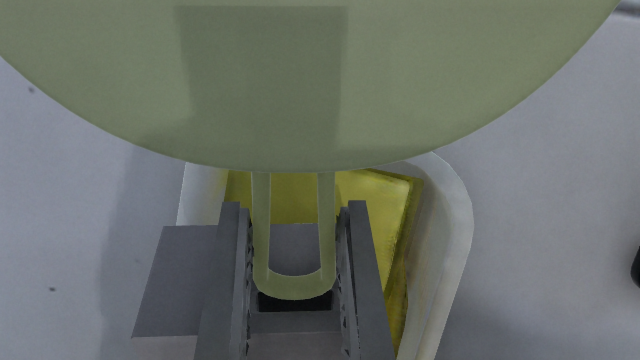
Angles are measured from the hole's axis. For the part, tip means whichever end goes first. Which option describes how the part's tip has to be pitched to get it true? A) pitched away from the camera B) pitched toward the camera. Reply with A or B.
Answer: B
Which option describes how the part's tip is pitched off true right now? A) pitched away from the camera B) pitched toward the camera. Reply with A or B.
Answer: A
